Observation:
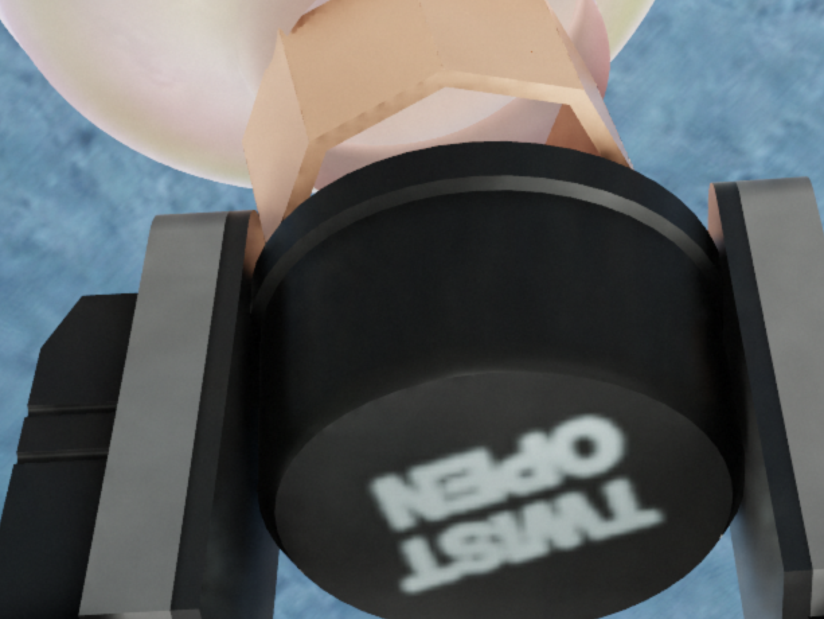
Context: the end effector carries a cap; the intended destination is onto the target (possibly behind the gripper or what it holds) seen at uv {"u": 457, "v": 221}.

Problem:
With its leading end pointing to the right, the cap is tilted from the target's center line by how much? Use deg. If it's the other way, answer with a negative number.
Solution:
12
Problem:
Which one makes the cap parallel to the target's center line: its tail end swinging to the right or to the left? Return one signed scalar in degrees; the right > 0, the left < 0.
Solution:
12
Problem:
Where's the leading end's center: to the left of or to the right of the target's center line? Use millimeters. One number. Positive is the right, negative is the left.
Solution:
0.2
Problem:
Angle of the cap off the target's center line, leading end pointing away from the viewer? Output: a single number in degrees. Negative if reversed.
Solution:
-4
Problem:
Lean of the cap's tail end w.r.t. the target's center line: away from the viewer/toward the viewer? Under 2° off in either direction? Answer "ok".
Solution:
away
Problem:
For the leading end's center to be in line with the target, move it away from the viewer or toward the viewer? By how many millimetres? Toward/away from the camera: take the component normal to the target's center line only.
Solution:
toward, 0.1 mm
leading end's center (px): (489, 307)
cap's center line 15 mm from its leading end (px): (496, 486)
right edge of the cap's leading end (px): (724, 268)
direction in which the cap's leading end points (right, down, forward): [-0.06, -0.73, 0.68]
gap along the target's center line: 9.3 mm
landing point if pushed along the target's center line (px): (460, 221)
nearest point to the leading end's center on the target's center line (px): (486, 307)
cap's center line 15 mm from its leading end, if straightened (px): (542, 464)
